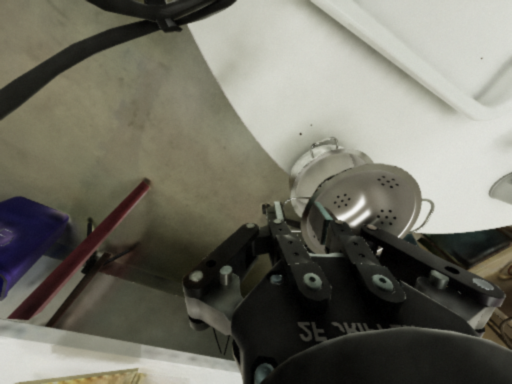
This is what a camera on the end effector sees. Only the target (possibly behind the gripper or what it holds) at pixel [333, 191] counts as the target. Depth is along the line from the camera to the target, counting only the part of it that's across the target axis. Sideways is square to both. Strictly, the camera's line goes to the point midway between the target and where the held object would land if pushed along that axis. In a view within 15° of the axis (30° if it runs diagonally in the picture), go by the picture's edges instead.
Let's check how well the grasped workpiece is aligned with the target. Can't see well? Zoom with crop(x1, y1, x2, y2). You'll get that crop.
crop(270, 100, 410, 240)
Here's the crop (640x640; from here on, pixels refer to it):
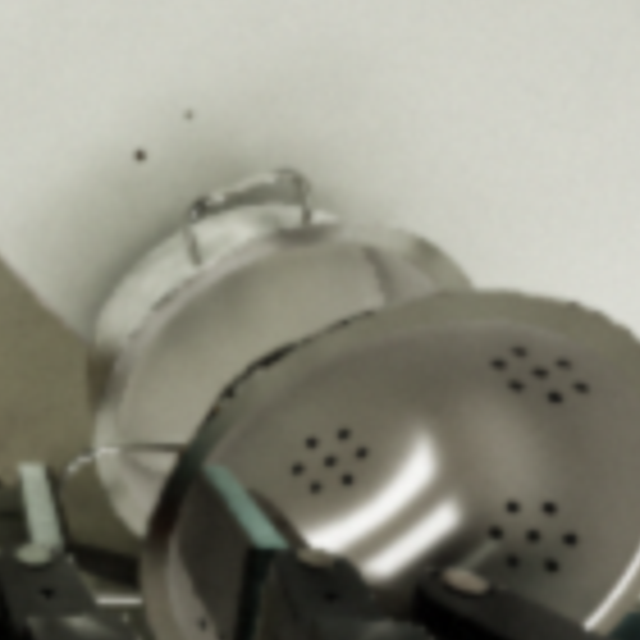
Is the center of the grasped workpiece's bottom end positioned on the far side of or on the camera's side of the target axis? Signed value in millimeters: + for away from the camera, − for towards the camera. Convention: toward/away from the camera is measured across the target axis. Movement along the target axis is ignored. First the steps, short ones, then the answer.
Leading end at (316, 446), target at (290, 416)
Gap along the axis ≈ 18.4 mm
Pushed straight in, it lands at (281, 407)
Its miss has a component of 12.8 px towards the camera
Scale that way ≈ 3.13 px/mm
Offset = 12.8 / 3.13 = 4.1 mm
Final answer: -4.1
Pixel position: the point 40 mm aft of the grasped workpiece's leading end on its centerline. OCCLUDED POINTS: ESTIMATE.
(408, 546)
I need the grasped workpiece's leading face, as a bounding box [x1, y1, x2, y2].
[194, 331, 441, 547]
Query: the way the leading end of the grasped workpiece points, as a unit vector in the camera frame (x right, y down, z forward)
[-0.01, -0.44, 0.90]
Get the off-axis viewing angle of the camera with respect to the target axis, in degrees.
41°
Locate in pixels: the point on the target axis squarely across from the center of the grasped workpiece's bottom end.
(326, 455)
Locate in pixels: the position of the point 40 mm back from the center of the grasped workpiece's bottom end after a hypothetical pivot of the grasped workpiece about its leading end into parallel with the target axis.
(418, 558)
